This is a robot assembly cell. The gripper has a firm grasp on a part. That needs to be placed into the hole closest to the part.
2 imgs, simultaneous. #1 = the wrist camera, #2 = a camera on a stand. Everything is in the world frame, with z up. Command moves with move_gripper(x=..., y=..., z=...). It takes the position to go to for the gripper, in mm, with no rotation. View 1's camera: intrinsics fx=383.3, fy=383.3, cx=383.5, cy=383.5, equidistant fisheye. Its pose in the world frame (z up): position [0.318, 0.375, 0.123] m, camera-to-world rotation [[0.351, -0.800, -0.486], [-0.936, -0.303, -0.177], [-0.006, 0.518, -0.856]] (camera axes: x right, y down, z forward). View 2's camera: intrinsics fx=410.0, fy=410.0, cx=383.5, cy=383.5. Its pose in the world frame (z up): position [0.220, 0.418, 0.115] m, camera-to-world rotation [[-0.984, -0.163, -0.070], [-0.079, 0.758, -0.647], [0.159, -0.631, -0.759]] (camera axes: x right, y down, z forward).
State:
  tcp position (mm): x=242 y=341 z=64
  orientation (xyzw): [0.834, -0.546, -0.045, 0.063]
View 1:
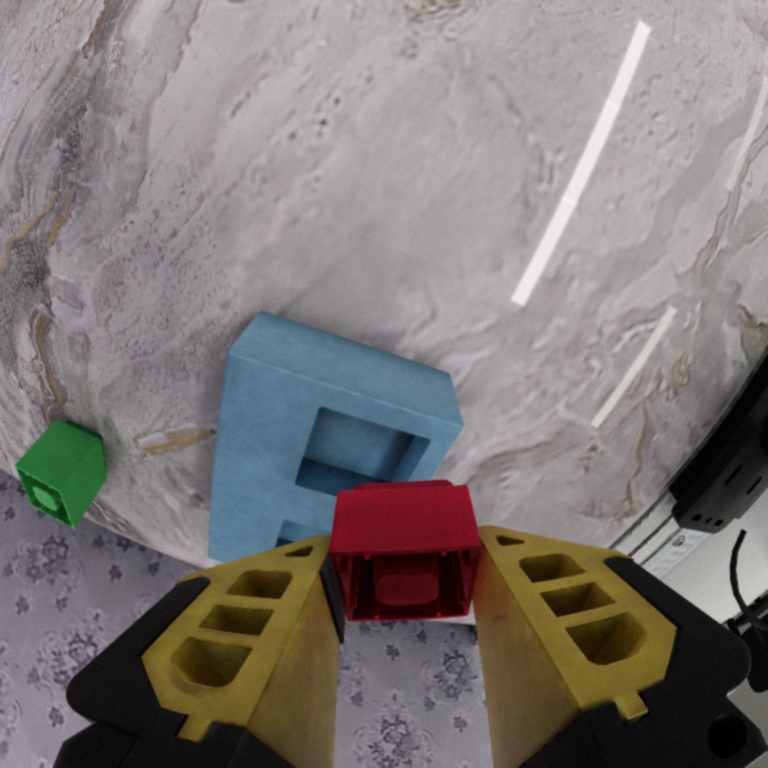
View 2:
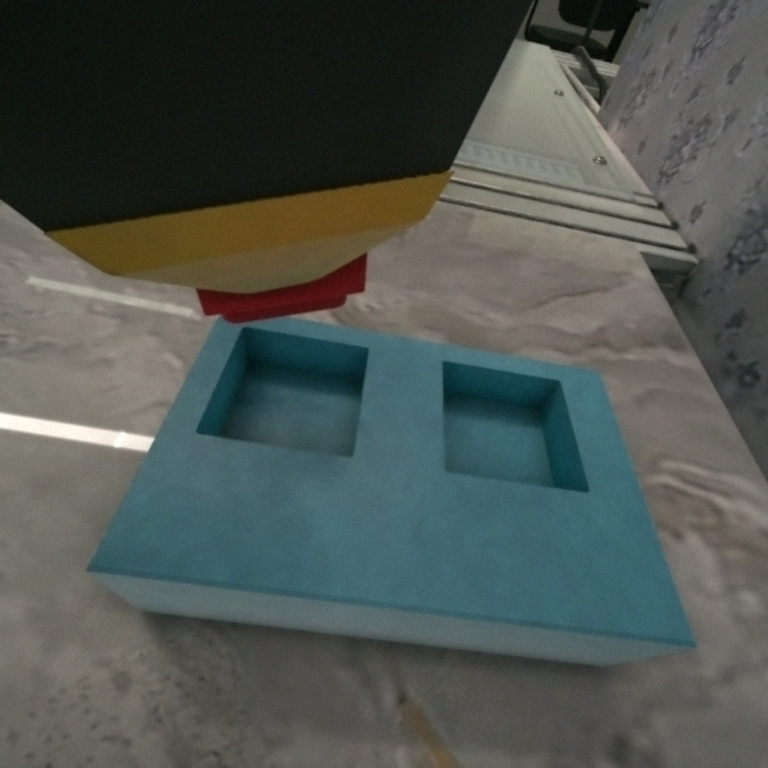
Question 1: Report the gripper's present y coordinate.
341 mm
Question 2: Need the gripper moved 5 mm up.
move_gripper(x=242, y=341, z=69)
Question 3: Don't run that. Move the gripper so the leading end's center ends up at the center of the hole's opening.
move_gripper(x=236, y=353, z=42)
